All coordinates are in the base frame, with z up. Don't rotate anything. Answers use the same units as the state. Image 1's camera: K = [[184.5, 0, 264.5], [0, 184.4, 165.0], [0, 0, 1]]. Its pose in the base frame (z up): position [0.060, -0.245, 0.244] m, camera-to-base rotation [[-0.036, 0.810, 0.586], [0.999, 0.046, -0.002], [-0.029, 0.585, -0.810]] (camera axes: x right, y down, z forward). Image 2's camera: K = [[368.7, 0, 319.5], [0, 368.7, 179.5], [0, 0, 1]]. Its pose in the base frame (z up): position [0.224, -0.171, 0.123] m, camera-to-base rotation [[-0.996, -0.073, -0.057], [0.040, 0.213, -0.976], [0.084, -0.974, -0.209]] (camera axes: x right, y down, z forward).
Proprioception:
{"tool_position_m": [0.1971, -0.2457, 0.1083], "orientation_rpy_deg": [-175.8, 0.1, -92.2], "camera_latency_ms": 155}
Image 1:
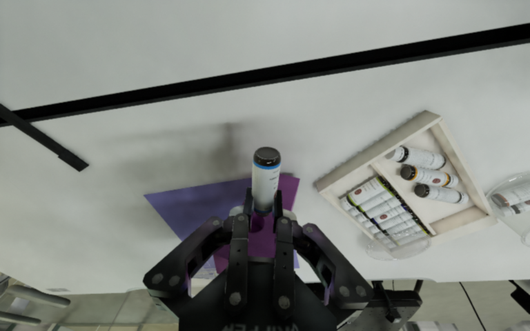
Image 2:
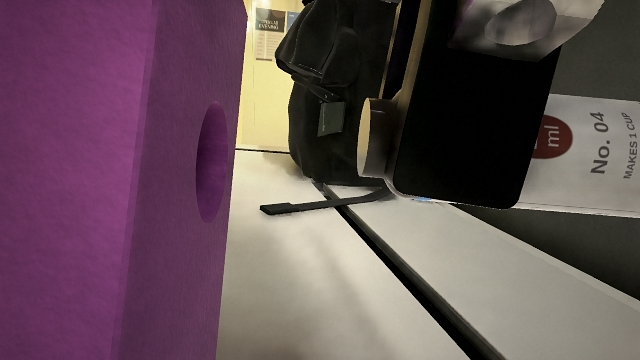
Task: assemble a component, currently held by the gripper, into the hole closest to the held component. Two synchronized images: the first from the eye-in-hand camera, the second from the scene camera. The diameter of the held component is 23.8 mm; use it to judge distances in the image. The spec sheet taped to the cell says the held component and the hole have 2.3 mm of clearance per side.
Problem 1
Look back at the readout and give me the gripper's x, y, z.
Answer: [0.1971, -0.2457, 0.1083]
